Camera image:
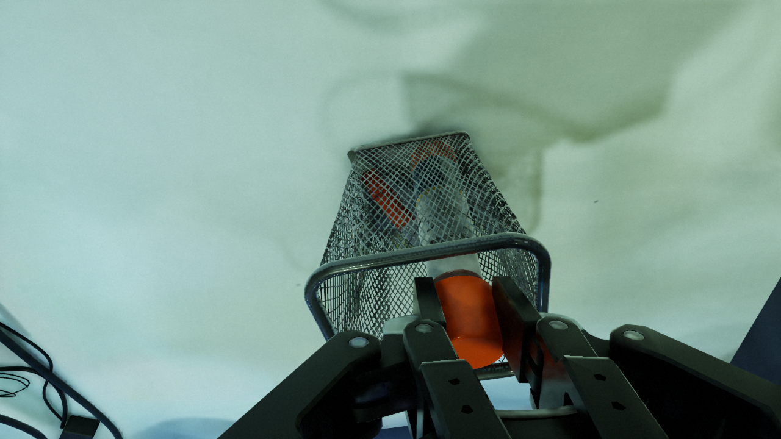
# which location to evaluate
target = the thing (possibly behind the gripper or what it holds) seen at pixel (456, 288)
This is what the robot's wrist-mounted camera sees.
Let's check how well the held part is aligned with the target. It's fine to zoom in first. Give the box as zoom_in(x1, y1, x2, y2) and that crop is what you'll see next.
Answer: zoom_in(310, 200, 490, 380)
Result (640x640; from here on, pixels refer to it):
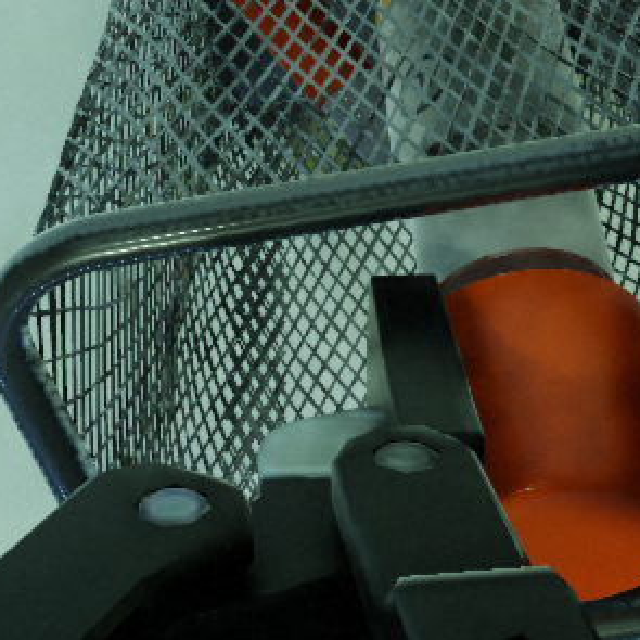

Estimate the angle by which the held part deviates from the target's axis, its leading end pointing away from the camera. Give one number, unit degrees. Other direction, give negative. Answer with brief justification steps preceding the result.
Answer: If it were straight, the held part would be seen about 53° from end-on
It's seen about 56° from end-on
Its rear end leans 56 - 53 = 3° away from the camera, so its leading end points toward the camera
Answer: -3

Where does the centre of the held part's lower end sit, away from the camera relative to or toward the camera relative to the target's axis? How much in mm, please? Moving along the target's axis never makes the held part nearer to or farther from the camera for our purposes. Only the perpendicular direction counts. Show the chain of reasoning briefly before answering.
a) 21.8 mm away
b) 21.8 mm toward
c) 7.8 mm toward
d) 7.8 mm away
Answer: Leading end at (527, 340), target at (521, 313)
Gap along the axis ≈ 10.1 mm
Pushed straight on, it lands at (514, 271)
Its miss has a component of 42.2 px toward the camera
Scale that way ≈ 5.38 px/mm
Offset = 42.2 / 5.38 = 7.8 mm
Answer: c
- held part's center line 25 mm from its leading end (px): (563, 547)
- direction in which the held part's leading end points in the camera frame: [-0.04, -0.72, 0.70]
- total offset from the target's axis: 7.8 mm
